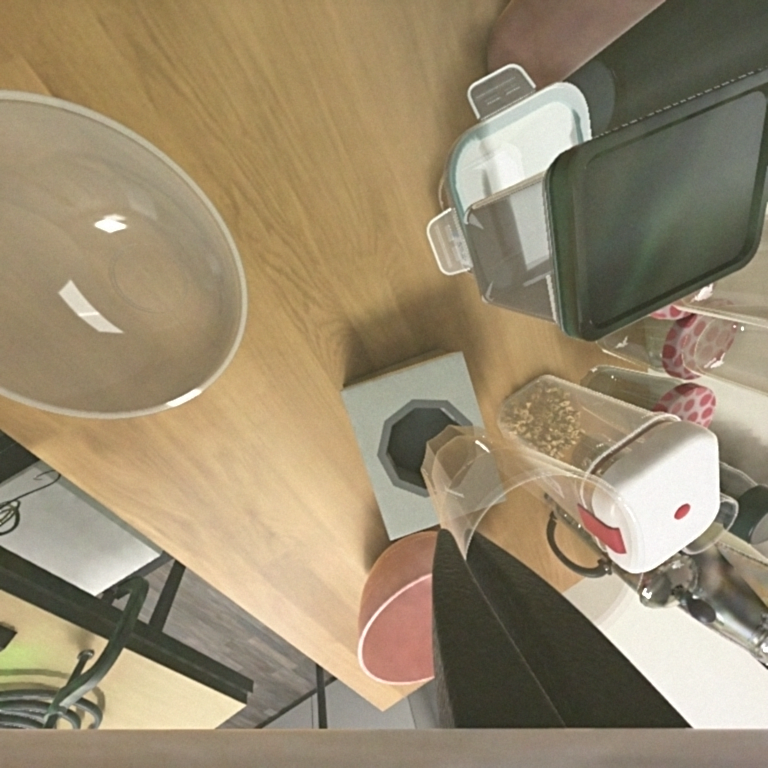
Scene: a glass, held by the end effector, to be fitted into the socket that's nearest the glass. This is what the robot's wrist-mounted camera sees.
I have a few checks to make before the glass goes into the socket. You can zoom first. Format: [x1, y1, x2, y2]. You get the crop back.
[320, 380, 570, 630]
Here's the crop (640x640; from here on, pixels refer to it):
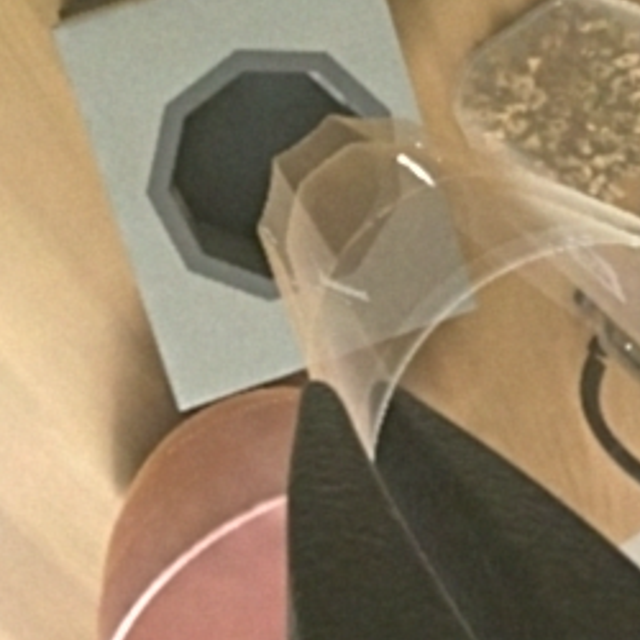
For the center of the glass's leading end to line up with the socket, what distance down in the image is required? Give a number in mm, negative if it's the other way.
-10.7
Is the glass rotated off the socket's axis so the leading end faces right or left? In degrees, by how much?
0.1° left
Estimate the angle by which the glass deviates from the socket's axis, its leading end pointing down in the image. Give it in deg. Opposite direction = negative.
-0.8
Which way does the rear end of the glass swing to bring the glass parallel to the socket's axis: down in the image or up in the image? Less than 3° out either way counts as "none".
none
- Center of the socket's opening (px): x=276, y=173
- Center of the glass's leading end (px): x=357, y=209
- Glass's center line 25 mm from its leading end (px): x=382, y=235
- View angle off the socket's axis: 19.2°
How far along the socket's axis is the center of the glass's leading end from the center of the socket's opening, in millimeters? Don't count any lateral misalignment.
Hard to tell from this far: probably 4 to 32 mm. A closer look would settle it.
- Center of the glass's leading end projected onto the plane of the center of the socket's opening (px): x=350, y=202
